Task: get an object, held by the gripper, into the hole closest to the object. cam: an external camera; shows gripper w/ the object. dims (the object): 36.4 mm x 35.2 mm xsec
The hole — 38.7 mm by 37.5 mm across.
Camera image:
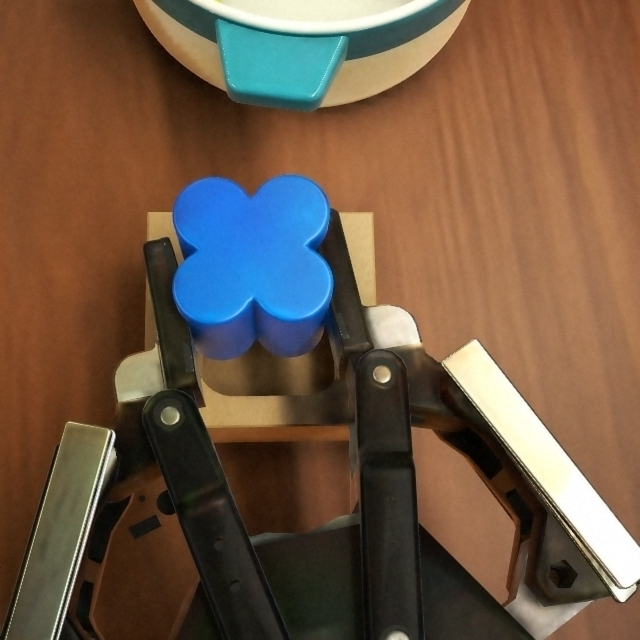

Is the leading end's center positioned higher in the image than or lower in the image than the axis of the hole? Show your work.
Leading end at (255, 295), hole at (269, 326)
Gap along the axis ≈ 4.2 mm
Pushed straight in, it lands at (255, 299)
Its miss has a component of 27.4 px toward the top of the picture
Scale that way ≈ 3.6 px/mm
Offset = 27.4 / 3.6 = 7.6 mm
=> Higher
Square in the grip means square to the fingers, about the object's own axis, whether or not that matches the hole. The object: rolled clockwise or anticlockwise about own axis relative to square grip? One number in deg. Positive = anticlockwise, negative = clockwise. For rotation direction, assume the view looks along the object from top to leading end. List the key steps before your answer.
Across its leading end, its midline runs from (187, 298) to (323, 292)
Square in the fingers, that would run from (188, 308) to (321, 282)
So it's rolled about 9° clockwise
=> -9
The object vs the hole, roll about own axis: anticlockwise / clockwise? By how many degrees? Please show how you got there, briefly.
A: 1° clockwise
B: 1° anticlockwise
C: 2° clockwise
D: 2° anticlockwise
Across its leading end, its midline runs from (187, 298) to (323, 292)
Matched to the hole, that would run from (187, 295) to (323, 294)
So it's rolled about 2° anticlockwise
=> D
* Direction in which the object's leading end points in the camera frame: [-0.05, 0.24, 0.97]
